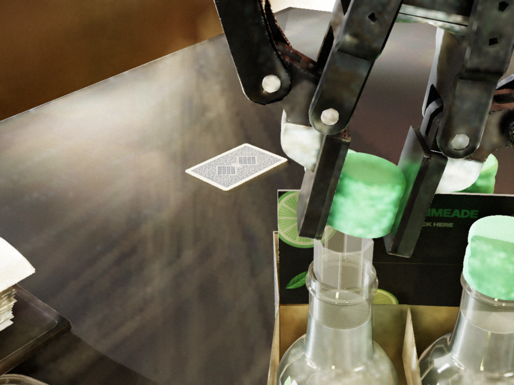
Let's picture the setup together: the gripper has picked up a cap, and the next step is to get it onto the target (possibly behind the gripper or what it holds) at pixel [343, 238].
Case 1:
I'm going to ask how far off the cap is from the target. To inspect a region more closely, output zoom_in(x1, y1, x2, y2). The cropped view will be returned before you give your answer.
zoom_in(250, 130, 420, 300)
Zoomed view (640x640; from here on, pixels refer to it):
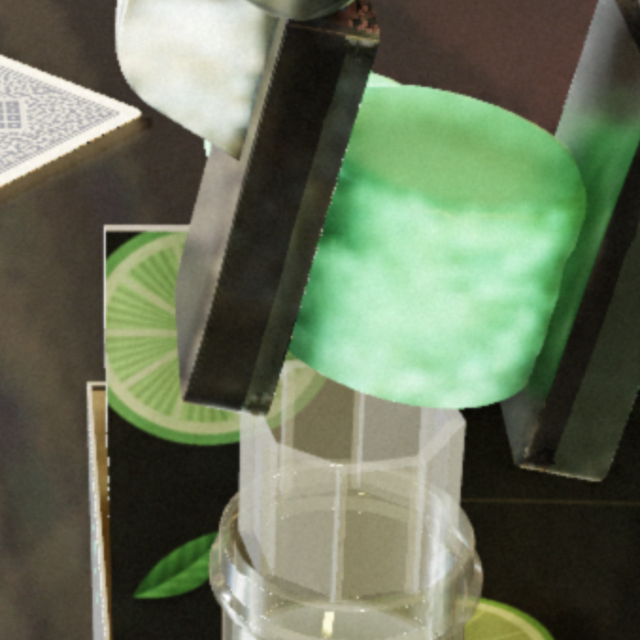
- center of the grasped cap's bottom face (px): (395, 329)
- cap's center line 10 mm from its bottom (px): (424, 232)
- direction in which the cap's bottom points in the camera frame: [-0.17, 0.86, 0.48]
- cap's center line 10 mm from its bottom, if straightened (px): (401, 231)
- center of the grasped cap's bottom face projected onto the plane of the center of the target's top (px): (390, 421)
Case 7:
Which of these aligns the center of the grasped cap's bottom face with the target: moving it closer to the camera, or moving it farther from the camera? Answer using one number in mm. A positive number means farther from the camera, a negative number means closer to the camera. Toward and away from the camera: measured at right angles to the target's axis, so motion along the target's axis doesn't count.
+1.3
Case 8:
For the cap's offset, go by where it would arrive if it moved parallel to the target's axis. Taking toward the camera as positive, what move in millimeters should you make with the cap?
-1.3 mm
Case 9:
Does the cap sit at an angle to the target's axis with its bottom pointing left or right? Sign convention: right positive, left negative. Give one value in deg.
-12
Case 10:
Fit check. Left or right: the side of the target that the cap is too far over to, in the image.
Right
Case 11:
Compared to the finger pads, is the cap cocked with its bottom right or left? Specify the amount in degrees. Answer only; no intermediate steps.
1 degree right
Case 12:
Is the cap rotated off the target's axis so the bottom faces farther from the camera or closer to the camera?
closer
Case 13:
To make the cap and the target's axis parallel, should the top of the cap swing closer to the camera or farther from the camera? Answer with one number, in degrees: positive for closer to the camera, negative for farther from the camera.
+2
